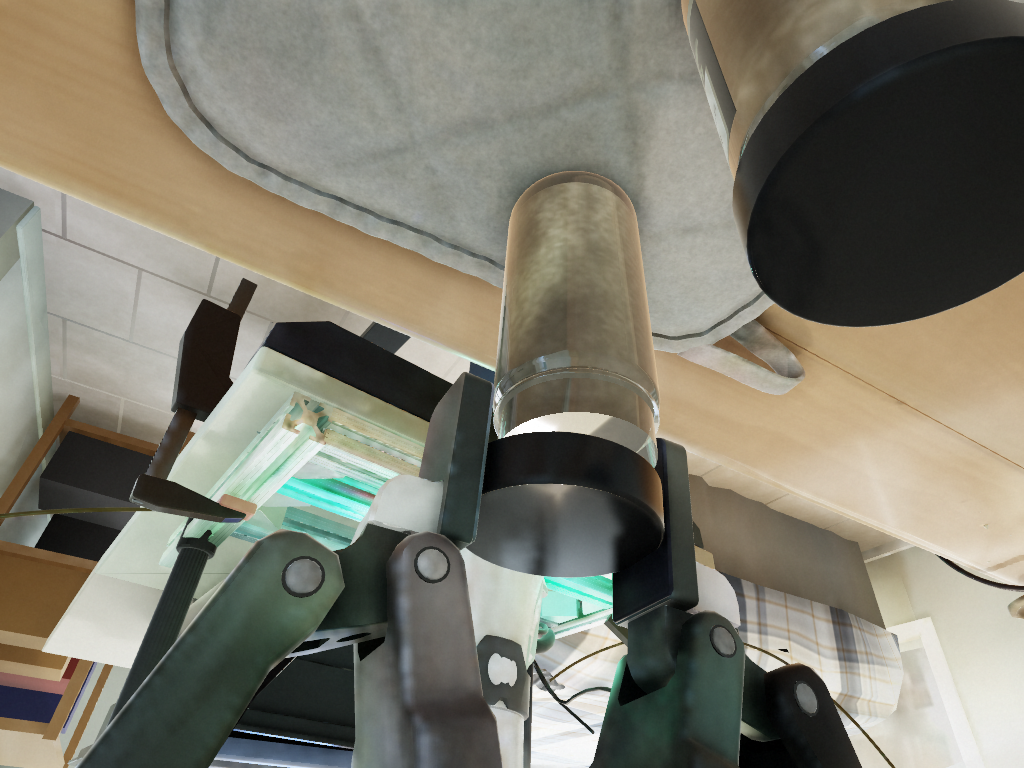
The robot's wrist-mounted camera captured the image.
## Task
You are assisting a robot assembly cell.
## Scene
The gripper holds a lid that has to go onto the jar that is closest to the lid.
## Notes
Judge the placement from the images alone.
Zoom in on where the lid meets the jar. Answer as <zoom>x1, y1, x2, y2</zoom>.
<zoom>340, 260, 720, 640</zoom>
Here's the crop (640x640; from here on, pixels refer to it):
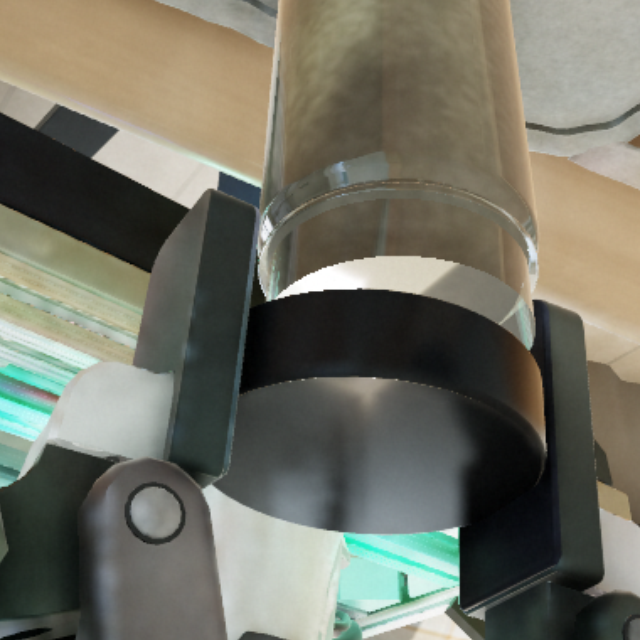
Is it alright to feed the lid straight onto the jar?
Not yet. Shift the lid 4 mm right. Then guide it straight on.
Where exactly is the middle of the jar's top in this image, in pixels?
(397, 336)
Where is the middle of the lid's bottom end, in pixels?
(366, 386)
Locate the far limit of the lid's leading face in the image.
(368, 463)
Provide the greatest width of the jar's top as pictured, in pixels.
269 px
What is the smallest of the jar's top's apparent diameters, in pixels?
144 px
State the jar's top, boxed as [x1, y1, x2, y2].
[266, 256, 535, 401]
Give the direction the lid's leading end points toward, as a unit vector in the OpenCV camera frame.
[0.08, -0.77, 0.64]
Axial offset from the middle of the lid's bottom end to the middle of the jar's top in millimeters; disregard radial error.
8 mm
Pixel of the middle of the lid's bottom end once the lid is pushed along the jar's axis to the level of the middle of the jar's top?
(367, 333)
